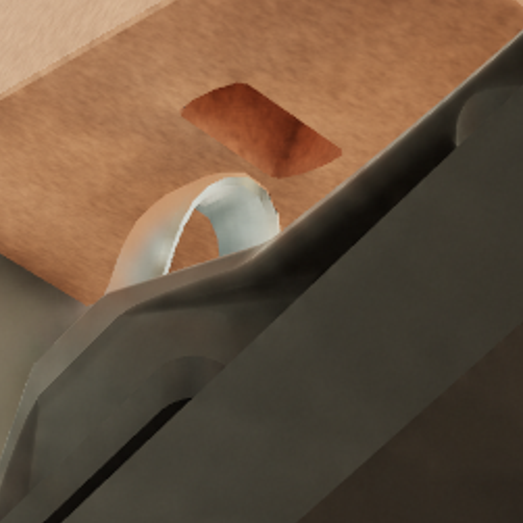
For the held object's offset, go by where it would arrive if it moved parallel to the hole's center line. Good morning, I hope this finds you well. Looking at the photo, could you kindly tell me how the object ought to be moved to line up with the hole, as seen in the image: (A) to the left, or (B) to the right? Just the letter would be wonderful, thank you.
B
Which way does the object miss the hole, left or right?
left
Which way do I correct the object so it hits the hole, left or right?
right
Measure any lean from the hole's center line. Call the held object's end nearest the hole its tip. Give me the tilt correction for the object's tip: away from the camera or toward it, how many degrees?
Toward the camera, 3°
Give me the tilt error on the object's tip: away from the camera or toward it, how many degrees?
Away from the camera, 3°
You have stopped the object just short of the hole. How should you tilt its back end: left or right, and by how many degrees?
Right, 3°
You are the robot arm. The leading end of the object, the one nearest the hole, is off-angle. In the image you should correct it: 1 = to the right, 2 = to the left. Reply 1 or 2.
2
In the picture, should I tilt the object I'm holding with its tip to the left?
Yes
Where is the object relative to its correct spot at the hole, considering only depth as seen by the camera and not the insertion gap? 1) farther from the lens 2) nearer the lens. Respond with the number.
1
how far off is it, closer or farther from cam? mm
farther, 3.5 mm
